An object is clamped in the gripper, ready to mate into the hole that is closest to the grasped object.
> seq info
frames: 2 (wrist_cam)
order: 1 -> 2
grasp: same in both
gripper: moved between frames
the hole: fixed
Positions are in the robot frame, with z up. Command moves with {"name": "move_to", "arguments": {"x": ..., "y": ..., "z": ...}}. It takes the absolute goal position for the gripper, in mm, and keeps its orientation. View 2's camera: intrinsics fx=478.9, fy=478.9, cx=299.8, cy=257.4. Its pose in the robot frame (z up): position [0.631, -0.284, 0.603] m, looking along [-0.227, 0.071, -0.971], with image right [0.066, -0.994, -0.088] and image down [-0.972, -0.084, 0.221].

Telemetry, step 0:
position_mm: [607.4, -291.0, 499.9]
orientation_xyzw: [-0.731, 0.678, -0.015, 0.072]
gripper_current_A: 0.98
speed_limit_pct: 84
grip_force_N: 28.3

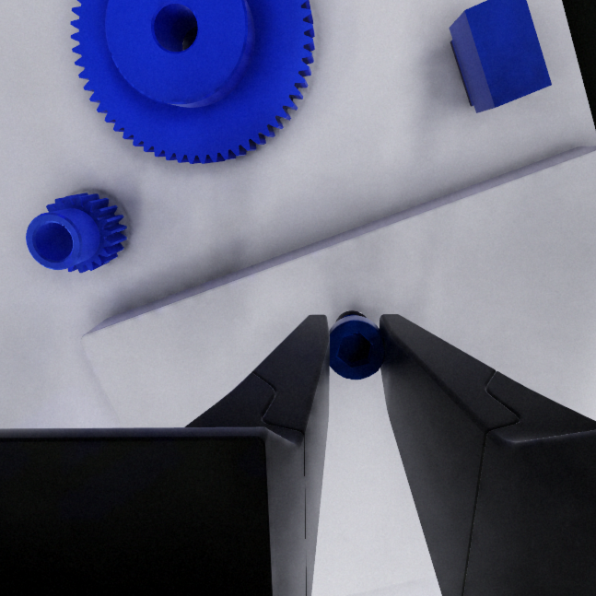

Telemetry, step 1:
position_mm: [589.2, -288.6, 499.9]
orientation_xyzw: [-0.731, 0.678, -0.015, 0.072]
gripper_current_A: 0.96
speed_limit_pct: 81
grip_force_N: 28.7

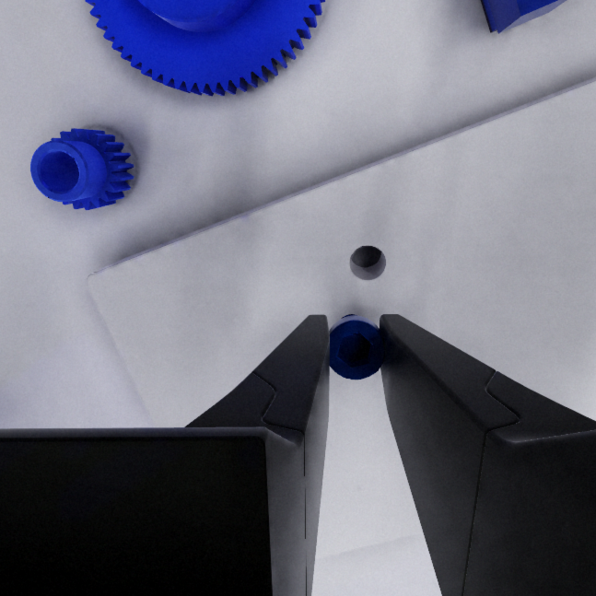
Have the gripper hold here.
{"name": "move_to", "arguments": {"x": 589.2, "y": -288.6, "z": 499.9}}
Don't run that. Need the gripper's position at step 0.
[607.4, -291.0, 499.9]
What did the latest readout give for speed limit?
81%
